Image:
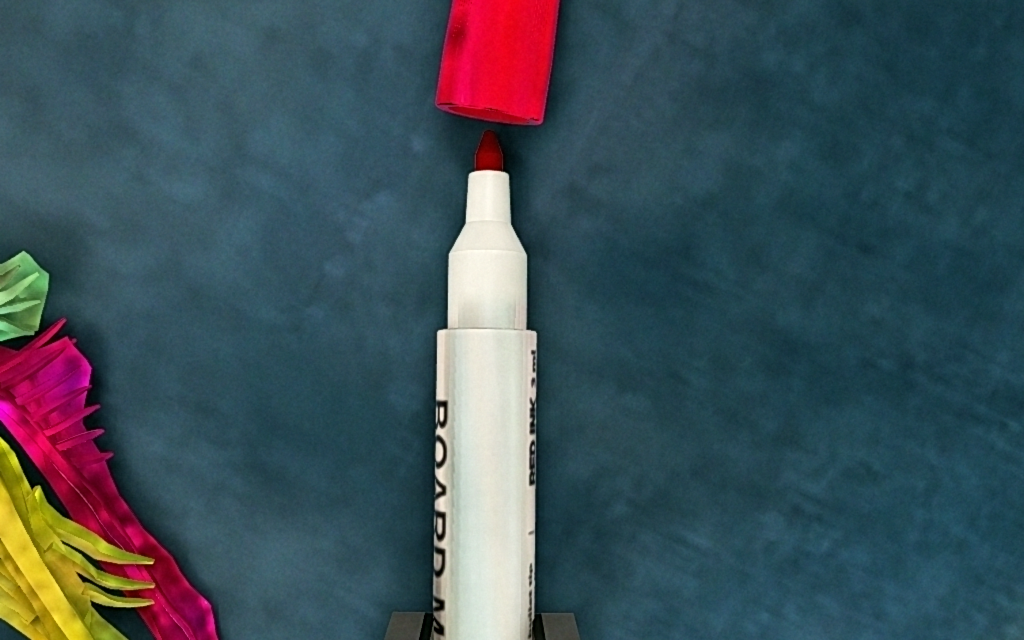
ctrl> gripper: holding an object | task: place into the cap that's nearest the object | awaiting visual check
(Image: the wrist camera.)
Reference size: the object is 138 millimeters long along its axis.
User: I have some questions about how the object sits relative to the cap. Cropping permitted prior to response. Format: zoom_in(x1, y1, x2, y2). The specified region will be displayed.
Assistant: zoom_in(370, 60, 670, 360)
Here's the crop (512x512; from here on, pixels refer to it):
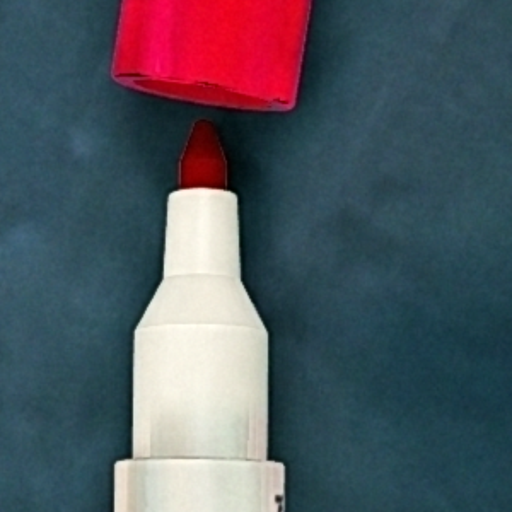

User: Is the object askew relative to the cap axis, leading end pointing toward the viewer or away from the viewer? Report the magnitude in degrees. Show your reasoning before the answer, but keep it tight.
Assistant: If it were straight, the object would be seen about 85° from end-on
It's seen about 75° from end-on
Its rear end leans 85 - 75 = 10° toward the viewer, so its leading end points away from the viewer
Answer: Away, 10 degrees

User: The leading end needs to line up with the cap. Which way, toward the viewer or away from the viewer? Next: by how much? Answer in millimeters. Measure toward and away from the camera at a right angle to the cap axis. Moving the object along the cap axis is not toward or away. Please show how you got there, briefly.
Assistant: Leading end at (203, 121), cap at (202, 93)
Gap along the axis ≈ 2.1 mm
Pushed straight in, it lands at (207, 99)
Its miss has a component of 4.2 px away from the viewer
Scale that way ≈ 1.15 px/mm
Offset = 4.2 / 1.15 = 3.7 mm
Answer: Toward, 3.7 mm

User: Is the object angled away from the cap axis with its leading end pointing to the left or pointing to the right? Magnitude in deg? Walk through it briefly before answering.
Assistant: Leading end at (203, 121)
30 mm back along its center line: (200, 441)
If it were straight, that would be at (154, 436)
The difference has a component of 45.1 px to the right
At about 10.67 px/mm, that's 45.1 / 10.67 = 4.2 mm
Its rear end leans asin(4.2 / 30) = 8° that way, so its leading end points to the left
Answer: Left, 8 degrees
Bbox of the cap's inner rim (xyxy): [133, 79, 271, 107]
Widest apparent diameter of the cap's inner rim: 140 px
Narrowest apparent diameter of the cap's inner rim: 15 px
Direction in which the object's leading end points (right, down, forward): [0.01, -1.00, 0.07]
